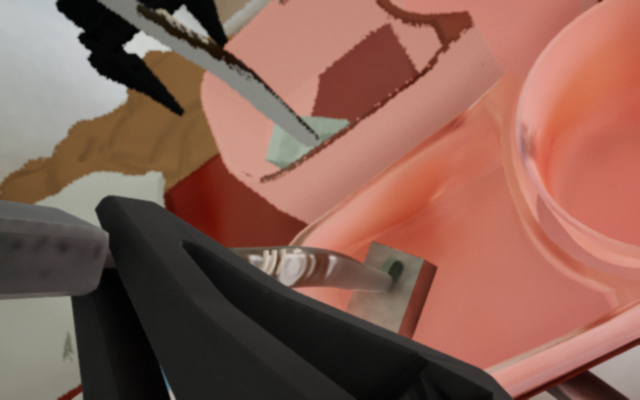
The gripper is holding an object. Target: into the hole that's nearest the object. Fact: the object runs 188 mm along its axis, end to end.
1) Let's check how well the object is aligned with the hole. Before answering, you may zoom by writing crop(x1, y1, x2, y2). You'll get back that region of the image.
crop(330, 240, 430, 340)
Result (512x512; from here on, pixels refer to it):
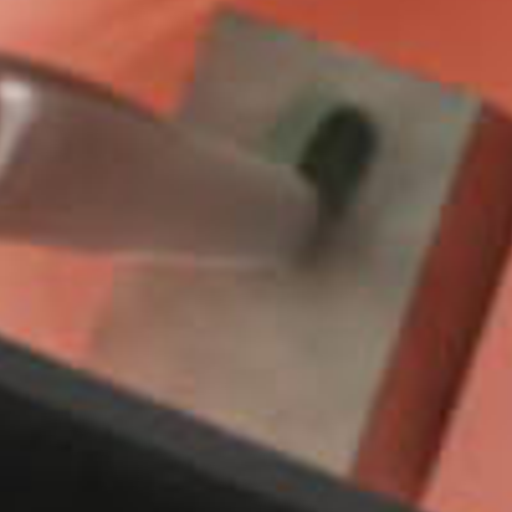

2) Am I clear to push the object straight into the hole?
Not yet. Swing the object's rear end 4° up in the image and 3° away from the camera, pivoting on its leading end. Shift the object 6.2 mm up in the image and 1.1 mm towards the camera. Then slide it straight in.
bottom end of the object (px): (275, 215)
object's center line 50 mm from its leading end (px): (72, 200)
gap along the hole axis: 1.2 mm
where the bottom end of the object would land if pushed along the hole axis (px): (280, 216)
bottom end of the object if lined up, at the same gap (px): (311, 150)
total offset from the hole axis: 6.3 mm
